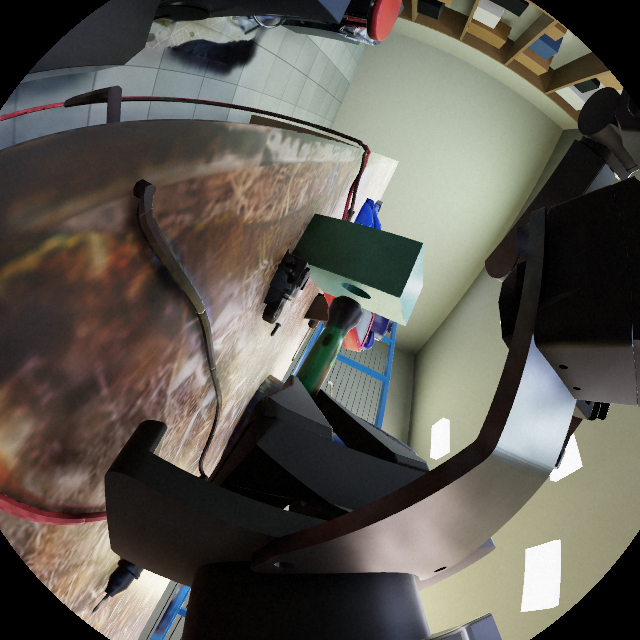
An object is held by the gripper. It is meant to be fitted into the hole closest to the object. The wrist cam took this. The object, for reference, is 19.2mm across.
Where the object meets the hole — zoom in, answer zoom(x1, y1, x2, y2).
zoom(270, 230, 450, 410)
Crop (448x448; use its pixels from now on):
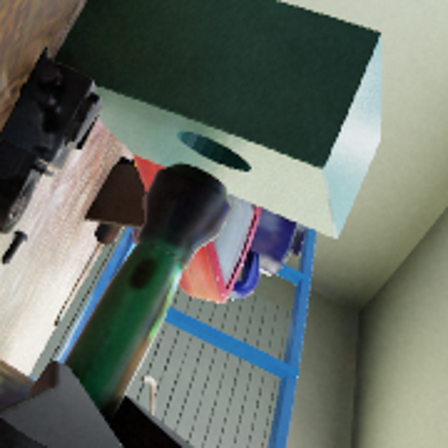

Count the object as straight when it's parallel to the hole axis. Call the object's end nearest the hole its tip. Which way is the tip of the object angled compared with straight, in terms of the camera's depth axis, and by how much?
Away from the camera, 6°

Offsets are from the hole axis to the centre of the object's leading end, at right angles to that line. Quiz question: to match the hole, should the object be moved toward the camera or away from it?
Away from it

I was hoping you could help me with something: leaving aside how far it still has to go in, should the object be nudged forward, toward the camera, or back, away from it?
back

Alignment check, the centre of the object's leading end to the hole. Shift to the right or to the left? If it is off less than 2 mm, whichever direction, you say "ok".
ok
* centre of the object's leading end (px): (201, 178)
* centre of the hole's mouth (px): (213, 151)
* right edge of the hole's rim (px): (251, 170)
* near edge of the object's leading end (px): (205, 169)
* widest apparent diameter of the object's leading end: 69 px
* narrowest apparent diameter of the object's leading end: 20 px
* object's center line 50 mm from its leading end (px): (96, 375)
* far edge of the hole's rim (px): (209, 159)
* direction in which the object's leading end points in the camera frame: [0.47, -0.87, 0.17]
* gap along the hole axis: 10 mm
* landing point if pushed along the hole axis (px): (219, 139)
